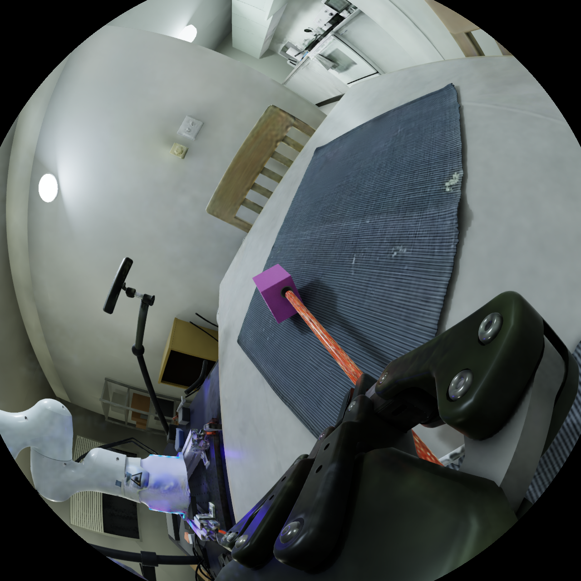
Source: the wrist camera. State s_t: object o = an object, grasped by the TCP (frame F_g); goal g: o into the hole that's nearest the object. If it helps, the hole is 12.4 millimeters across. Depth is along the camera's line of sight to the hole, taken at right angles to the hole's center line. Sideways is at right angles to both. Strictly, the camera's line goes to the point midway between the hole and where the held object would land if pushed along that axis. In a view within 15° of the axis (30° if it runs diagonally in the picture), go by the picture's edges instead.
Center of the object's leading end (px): (288, 294)
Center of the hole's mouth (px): (286, 292)
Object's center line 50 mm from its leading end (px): (308, 317)
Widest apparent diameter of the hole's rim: 11 px
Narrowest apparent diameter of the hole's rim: 10 px
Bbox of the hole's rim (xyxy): [281, 286, 292, 297]
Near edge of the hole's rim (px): (283, 288)
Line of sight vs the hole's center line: 31 deg
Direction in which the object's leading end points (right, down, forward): [-0.34, -0.39, 0.86]
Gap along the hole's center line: 0.0100 m
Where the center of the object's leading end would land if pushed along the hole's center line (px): (285, 290)
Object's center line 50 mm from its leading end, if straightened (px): (309, 317)
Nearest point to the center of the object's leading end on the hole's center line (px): (289, 295)
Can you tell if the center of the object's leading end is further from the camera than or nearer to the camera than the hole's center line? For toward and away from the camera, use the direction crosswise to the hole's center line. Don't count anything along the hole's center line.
Nearer
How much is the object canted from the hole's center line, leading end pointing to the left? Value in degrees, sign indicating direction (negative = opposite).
-1
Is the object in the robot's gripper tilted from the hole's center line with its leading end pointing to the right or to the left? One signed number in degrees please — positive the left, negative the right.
-1
